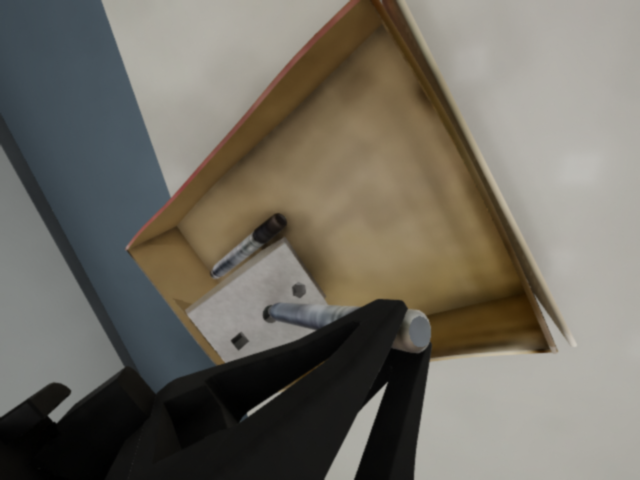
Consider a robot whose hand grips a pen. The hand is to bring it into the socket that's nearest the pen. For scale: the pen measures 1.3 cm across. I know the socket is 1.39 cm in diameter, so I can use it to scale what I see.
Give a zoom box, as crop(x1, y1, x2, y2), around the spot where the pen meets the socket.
crop(210, 270, 310, 370)
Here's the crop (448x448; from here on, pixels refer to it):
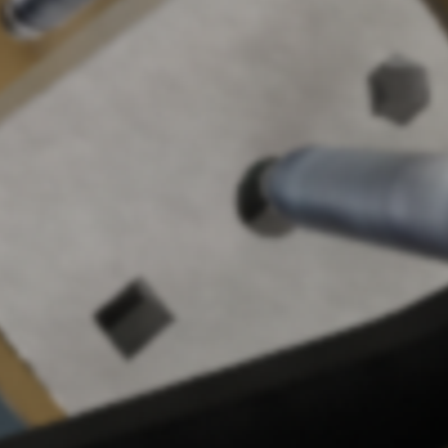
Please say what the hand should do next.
Move the pen 2 mm toward the bottom of the picture and 3 mm further from the camera. Then guide it straight in.
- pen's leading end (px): [278, 182]
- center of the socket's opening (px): [274, 197]
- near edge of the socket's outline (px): [237, 187]
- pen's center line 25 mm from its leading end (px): [328, 189]
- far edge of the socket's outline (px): [311, 206]
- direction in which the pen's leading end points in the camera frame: [-0.46, 0.17, 0.87]
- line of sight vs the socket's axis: 18°
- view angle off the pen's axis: 18°
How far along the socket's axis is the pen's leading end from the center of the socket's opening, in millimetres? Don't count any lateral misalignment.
Can't tell exactly at this size: roughly 2 to 26 mm. A closer look would help.
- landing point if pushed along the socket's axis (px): [265, 179]
